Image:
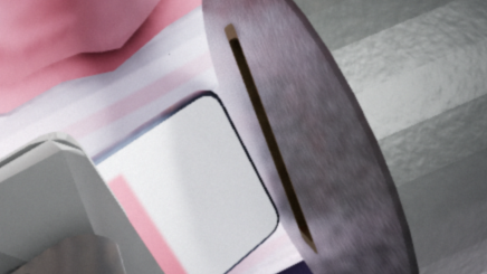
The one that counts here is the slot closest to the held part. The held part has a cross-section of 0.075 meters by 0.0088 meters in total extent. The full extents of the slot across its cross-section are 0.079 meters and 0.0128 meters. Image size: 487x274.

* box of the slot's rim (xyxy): [228, 36, 314, 244]
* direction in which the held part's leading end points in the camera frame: [0.80, -0.54, 0.27]
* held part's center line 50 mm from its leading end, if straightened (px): (142, 201)
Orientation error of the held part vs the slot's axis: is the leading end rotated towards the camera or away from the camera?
away
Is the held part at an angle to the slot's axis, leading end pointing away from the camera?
yes
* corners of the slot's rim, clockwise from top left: (228, 40), (236, 36), (314, 244), (299, 229)
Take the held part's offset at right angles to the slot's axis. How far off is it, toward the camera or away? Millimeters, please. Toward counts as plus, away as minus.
-27.8 mm
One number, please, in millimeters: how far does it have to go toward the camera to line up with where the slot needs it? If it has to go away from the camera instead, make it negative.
+27.8 mm
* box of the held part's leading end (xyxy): [210, 90, 281, 216]
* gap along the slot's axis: 5.5 mm
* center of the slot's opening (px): (271, 142)
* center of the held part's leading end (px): (247, 156)
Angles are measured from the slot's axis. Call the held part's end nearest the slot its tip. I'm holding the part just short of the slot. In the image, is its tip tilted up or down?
Up
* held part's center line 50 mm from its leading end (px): (154, 226)
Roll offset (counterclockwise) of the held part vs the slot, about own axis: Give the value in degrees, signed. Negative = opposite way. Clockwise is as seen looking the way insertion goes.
-7
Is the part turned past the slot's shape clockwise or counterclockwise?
clockwise
